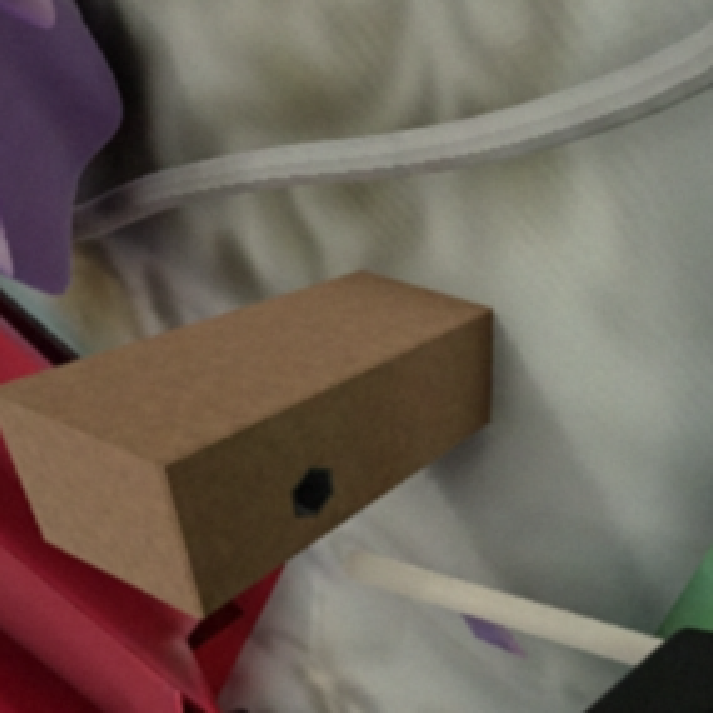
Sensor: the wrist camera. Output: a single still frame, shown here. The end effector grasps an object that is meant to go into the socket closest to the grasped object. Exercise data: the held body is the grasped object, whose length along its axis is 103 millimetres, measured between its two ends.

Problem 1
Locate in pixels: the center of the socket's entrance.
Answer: (313, 492)

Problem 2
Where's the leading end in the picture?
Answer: (350, 562)

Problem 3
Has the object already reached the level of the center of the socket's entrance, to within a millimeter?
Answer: Yes

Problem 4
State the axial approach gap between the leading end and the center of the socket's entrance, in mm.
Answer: 0.6 mm

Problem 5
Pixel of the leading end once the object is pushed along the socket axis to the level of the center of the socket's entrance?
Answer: (346, 561)

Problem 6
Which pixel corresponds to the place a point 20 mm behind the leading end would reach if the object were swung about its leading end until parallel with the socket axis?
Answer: (471, 616)

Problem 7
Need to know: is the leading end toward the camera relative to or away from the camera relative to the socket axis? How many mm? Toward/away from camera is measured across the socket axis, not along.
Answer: Away, 12.8 mm

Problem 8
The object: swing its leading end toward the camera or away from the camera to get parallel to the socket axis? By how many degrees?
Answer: Away, 2°

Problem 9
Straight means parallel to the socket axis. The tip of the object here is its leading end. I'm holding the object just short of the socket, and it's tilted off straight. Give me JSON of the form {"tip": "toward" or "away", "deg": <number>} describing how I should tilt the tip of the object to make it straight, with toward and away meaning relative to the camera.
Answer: {"tip": "away", "deg": 2}

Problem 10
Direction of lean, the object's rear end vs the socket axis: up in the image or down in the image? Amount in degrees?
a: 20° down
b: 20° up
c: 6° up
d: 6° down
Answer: c

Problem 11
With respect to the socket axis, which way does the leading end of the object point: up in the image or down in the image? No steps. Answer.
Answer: Down

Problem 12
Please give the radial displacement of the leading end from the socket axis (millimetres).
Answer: 14.3 mm
